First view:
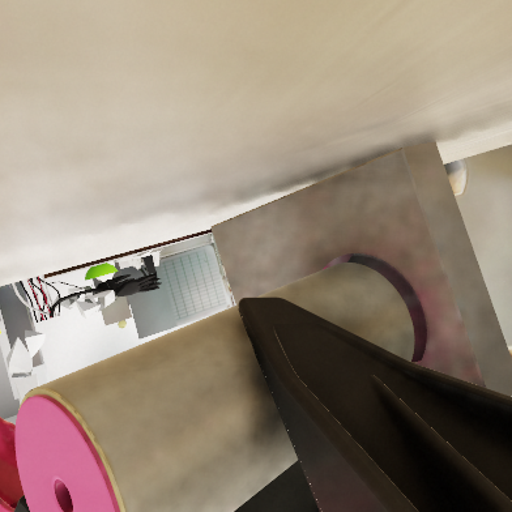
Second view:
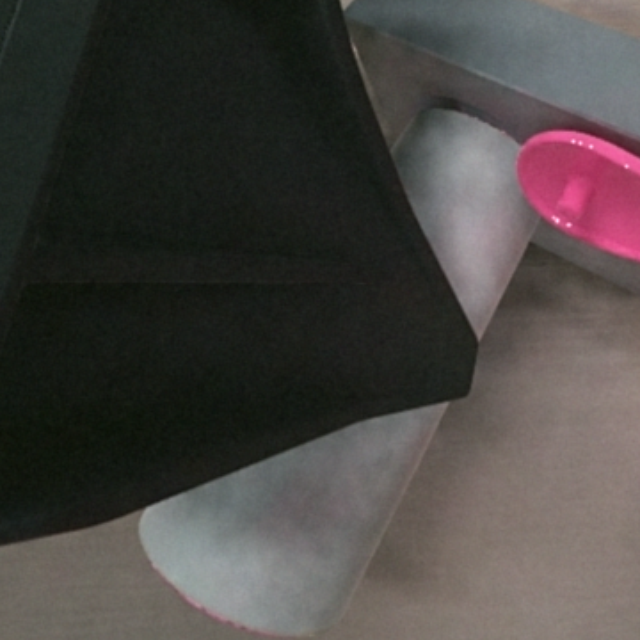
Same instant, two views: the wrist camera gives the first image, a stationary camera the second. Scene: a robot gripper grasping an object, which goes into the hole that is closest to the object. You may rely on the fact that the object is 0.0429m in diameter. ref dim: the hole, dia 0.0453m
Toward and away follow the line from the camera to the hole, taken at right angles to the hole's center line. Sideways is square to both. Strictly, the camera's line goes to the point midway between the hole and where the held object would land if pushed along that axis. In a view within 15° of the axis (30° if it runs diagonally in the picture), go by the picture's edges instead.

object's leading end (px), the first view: [359, 324]
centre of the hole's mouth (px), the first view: [365, 319]
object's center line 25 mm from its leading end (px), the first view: [312, 351]
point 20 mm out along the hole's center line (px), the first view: [330, 341]
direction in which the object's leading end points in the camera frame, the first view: [0.60, -0.15, 0.78]
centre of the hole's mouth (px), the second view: [478, 153]
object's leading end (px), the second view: [481, 158]
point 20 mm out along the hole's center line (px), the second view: [441, 212]
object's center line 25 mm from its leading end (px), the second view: [436, 235]
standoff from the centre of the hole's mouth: 1.4 mm
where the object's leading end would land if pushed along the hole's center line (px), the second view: [484, 154]
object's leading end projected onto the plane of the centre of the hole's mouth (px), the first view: [362, 322]

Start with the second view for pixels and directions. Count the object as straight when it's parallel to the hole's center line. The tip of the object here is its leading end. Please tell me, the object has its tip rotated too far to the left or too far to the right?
Too far to the left.

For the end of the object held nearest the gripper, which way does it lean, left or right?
right

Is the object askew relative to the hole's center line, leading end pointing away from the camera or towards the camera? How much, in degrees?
0°

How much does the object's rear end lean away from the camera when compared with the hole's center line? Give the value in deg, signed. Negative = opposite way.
0

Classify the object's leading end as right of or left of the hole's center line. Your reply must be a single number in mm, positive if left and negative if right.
-1.4

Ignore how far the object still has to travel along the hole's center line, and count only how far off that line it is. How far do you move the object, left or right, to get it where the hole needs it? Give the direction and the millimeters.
1.4 mm left
